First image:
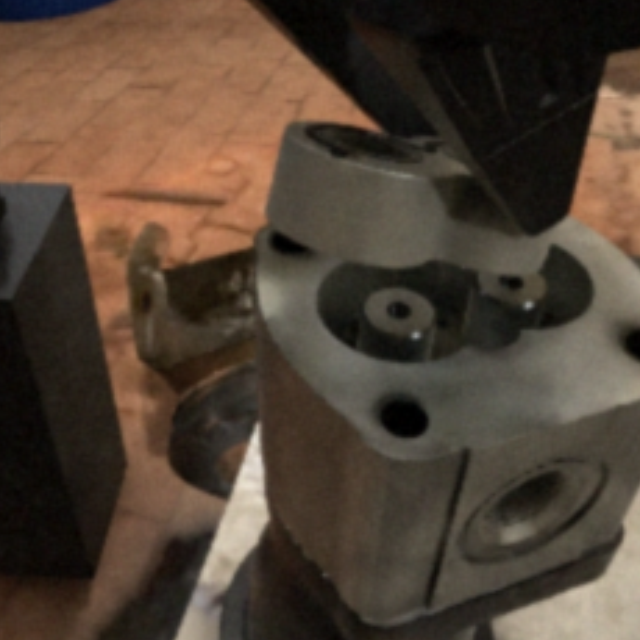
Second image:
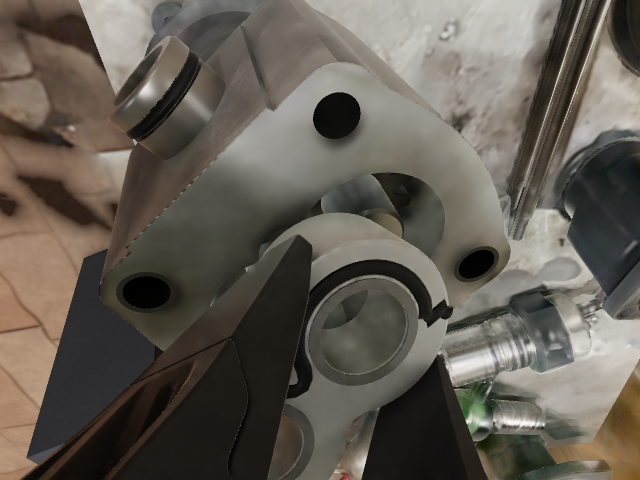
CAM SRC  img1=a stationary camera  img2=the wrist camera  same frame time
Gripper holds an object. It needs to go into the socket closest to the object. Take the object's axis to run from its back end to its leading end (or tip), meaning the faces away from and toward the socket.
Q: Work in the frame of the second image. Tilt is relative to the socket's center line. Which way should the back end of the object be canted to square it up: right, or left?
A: It should be canted left.
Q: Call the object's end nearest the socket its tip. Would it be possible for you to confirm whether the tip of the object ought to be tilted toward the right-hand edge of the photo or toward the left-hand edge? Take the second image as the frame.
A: It ought to be tilted toward the right-hand edge.
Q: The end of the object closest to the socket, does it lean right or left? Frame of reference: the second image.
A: It leans left.
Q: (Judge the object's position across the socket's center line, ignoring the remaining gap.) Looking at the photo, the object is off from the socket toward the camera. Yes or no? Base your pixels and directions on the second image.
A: No
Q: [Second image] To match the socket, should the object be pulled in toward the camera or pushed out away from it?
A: Pulled in
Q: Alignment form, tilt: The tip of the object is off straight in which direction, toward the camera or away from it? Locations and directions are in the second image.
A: The tip is off straight by 19° away from the camera.
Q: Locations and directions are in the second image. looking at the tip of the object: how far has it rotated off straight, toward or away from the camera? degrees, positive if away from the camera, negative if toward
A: +19°
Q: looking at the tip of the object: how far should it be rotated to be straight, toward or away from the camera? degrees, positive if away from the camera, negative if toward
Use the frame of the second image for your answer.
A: -19°
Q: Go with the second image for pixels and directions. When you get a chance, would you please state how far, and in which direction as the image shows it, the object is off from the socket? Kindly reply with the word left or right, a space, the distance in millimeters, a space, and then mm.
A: left 14 mm
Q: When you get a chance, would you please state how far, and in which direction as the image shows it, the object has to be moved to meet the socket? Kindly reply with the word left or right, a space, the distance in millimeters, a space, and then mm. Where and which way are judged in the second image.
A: right 14 mm
